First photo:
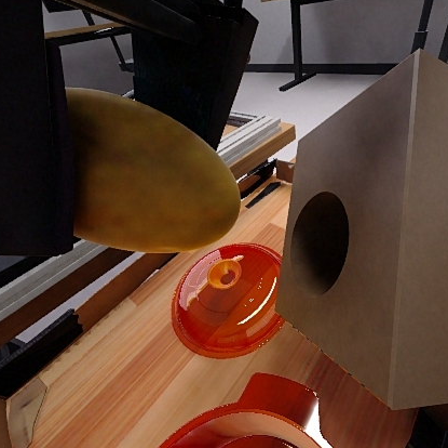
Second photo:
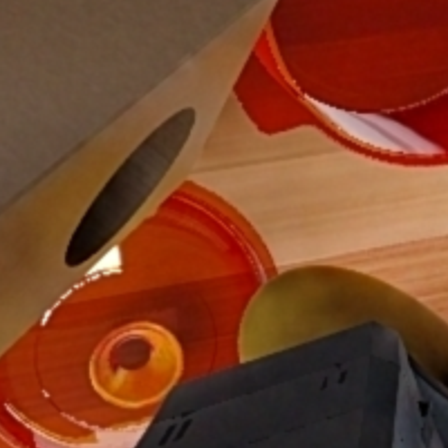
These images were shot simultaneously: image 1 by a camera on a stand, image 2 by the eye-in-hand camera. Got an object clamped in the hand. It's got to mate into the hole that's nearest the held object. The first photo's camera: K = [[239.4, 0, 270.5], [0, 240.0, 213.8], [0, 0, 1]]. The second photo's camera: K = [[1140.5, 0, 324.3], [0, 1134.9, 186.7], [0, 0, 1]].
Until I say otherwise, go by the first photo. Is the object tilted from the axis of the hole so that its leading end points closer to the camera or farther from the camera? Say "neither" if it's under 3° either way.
farther
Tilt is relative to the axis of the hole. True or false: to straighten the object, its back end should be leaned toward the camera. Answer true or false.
false
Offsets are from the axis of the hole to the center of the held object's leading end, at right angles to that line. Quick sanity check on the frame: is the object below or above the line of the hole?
Above
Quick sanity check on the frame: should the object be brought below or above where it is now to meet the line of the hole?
Below
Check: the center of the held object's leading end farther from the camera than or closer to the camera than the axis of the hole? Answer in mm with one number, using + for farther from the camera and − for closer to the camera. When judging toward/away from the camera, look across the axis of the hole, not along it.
-3.3
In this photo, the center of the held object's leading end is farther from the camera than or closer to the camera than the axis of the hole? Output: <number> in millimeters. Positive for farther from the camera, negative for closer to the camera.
-3.3
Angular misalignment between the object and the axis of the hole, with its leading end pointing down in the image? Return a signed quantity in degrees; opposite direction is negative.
10
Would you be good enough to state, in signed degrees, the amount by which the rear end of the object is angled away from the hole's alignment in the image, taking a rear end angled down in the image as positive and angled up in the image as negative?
-10°
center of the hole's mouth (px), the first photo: (314, 241)
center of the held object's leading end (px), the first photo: (235, 217)
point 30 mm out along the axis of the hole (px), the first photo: (226, 227)
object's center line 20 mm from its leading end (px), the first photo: (163, 189)
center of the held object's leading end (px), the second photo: (259, 291)
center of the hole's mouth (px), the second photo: (130, 188)
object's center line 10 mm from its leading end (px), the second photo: (304, 331)
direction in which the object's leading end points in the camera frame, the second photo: [-0.73, -0.63, 0.25]
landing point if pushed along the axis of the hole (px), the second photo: (125, 186)
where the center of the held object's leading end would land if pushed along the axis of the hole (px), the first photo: (321, 232)
